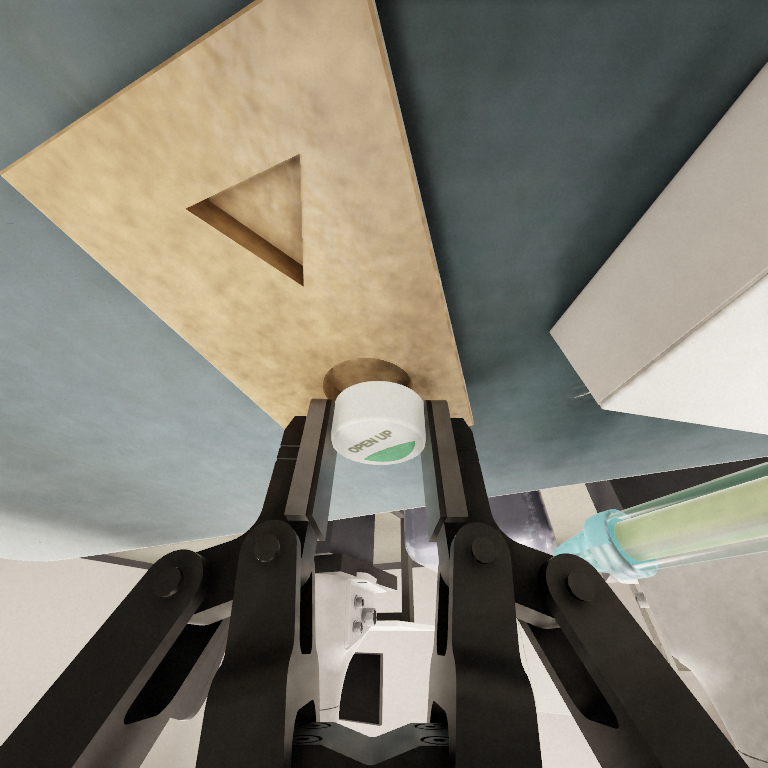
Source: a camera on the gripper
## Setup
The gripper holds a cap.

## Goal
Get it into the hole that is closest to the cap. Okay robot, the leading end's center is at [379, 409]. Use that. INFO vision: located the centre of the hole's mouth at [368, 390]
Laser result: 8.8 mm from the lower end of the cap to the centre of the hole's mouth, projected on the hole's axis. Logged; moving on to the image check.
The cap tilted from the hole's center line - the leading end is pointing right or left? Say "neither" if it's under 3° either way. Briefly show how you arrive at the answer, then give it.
Leading end at [379, 409]
10 mm back along its center line: [378, 434]
If it were straight, that would be at [378, 434]
The difference has a component of 0.1 px left
At about 3.07 px/mm, that's 0.1 / 3.07 = 0.0 mm
Its rear end leans asin(0.0 / 10) = 0° that way
So: neither
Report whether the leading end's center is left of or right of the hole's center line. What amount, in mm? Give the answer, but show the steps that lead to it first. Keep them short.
Leading end at [379, 409], hole at [368, 390]
Gap along the axis ≈ 8.8 mm
Pushed straight in, it lands at [380, 389]
Its miss has a component of 12.0 px right
Scale that way ≈ 2.73 px/mm
Offset = 12.0 / 2.73 = 4.4 mm
So: right, 4.4 mm
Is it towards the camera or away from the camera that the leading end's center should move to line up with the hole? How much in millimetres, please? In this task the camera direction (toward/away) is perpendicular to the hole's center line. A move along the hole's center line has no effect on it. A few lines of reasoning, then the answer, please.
Leading end at [379, 409], hole at [368, 390]
Gap along the axis ≈ 8.8 mm
Pushed straight in, it lands at [380, 389]
Its miss has a component of 1.1 px towards the camera
Scale that way ≈ 1.74 px/mm
Offset = 1.1 / 1.74 = 0.6 mm
So: away, 0.6 mm
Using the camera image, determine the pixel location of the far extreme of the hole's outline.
[367, 416]
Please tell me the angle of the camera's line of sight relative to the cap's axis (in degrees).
55°
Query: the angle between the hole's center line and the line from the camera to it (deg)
50°
